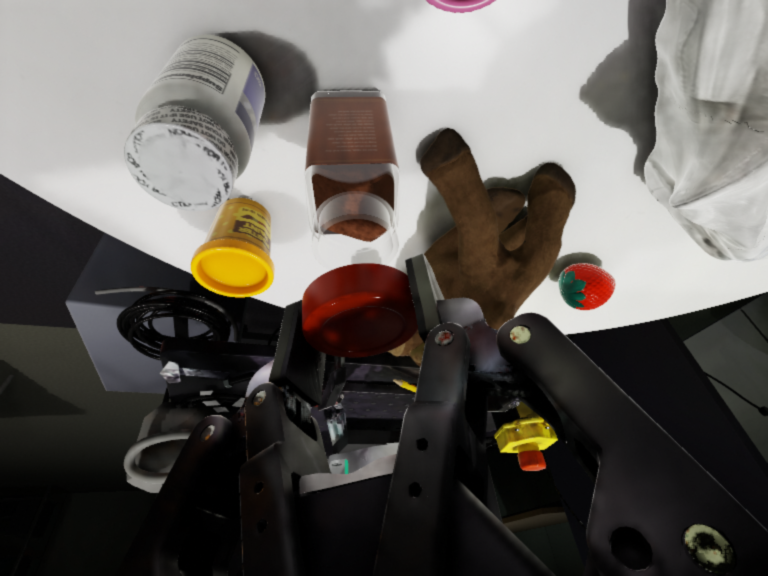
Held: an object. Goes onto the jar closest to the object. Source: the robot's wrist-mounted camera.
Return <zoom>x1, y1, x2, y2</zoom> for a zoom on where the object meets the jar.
<zoom>270, 180, 450, 360</zoom>
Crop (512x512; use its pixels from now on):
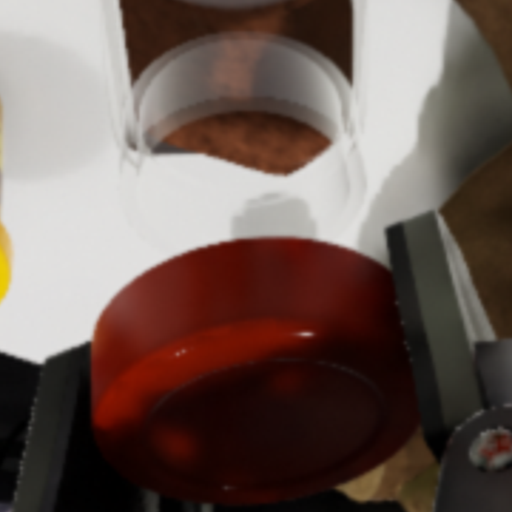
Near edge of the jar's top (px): (239, 96)
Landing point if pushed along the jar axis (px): (247, 192)
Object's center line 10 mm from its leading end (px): (264, 404)
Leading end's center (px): (256, 342)
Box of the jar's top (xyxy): [119, 96, 367, 273]
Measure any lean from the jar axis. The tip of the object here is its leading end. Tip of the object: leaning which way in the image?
Left
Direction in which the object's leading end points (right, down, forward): [-0.14, -0.79, 0.60]
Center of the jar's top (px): (244, 193)
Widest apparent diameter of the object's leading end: 324 px
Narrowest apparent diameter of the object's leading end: 190 px
